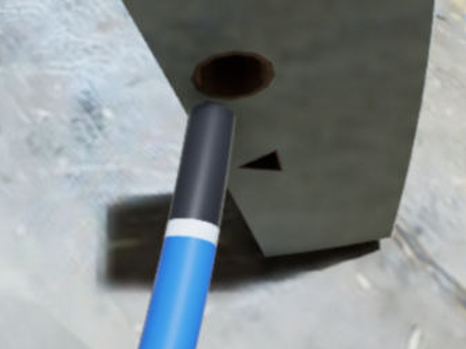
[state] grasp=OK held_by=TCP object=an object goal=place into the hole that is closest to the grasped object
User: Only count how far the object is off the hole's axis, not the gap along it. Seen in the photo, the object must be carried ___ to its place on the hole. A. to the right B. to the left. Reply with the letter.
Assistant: A
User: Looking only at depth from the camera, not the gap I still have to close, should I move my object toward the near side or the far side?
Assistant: Toward the near side.
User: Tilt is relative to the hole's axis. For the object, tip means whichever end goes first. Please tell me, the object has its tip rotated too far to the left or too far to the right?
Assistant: Too far to the right.
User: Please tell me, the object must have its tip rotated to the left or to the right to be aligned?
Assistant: To the left.
